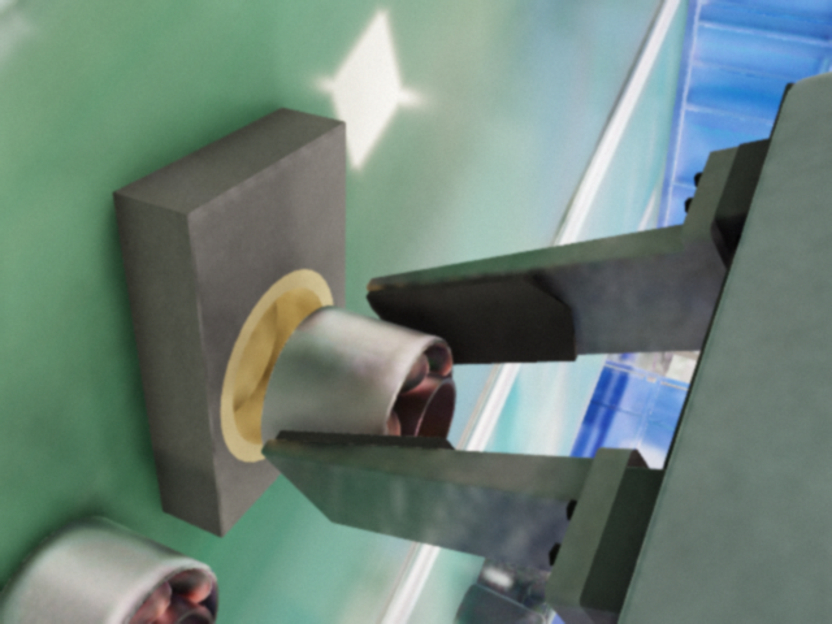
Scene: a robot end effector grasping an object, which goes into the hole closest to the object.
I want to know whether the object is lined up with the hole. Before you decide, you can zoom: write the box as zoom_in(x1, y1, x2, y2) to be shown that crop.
zoom_in(120, 210, 510, 600)
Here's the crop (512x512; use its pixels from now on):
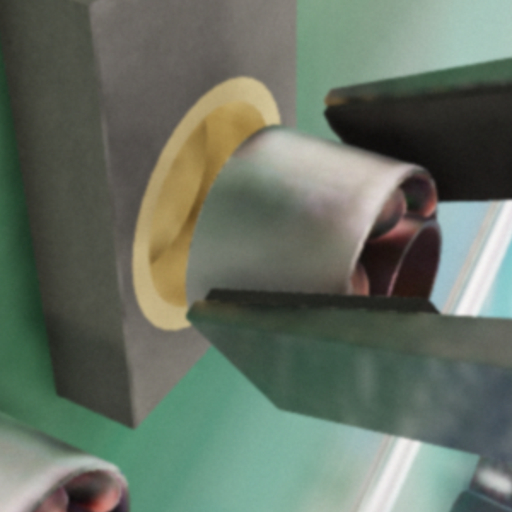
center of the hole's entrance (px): (214, 204)
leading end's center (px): (248, 230)
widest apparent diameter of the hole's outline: 216 px
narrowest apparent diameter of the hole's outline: 101 px
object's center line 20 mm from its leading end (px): (335, 260)
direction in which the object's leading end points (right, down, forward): [-0.90, -0.26, 0.35]
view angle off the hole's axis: 62 deg
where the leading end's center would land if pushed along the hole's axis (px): (189, 209)
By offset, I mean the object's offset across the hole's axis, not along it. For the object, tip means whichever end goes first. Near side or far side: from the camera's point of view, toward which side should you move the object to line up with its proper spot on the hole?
Far side
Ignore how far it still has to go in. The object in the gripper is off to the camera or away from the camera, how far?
To the camera, 10 mm.
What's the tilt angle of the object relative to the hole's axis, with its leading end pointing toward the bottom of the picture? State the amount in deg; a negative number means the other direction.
1
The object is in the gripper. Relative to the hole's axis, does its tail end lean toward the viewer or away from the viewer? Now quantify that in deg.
0 deg
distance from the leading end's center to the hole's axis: 10 mm
